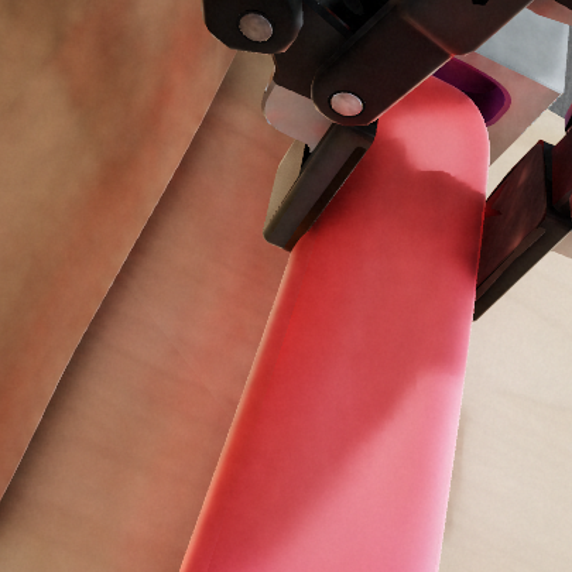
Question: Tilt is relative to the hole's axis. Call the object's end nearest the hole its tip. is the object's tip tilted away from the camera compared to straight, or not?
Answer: no
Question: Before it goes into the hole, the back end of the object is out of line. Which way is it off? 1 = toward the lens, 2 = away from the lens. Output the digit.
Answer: 2
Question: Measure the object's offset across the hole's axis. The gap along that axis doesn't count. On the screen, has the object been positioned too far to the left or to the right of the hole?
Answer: It has been positioned too far to the left.
